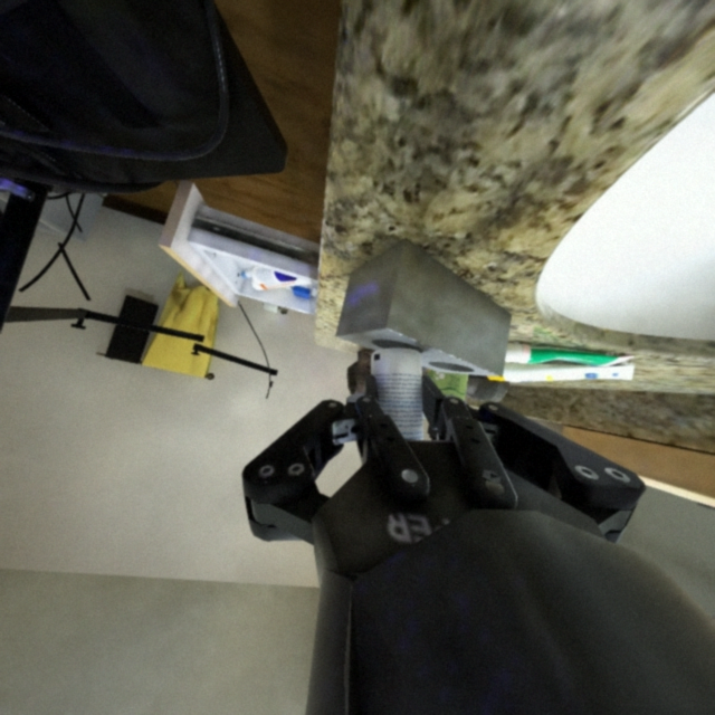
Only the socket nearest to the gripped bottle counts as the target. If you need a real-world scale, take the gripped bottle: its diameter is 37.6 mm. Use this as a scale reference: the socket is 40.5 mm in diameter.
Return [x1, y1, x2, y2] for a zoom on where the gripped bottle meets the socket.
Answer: [330, 320, 460, 450]
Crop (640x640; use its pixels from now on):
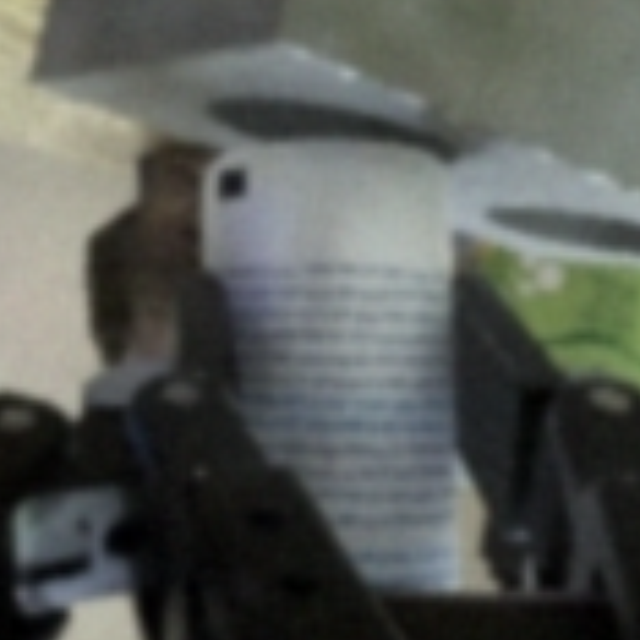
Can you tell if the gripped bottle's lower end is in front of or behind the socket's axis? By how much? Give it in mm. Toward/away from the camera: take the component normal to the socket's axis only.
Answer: Hard to tell from this view: probably between 6.0 mm in front and 13.0 mm behind. I'd look again from closer, or from another side.
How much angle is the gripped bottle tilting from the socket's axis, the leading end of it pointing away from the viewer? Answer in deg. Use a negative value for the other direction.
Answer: 1
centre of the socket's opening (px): [329, 134]
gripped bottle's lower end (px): [324, 159]
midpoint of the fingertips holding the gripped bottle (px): [322, 326]
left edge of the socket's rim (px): [206, 110]
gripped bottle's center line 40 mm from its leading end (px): [325, 419]
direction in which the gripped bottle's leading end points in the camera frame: [0.02, -0.99, 0.17]
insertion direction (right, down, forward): [0.22, -0.97, 0.12]
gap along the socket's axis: 4.6 mm
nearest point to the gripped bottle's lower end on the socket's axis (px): [324, 162]
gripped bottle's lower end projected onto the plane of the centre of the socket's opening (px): [330, 131]
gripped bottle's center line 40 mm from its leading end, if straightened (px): [271, 412]
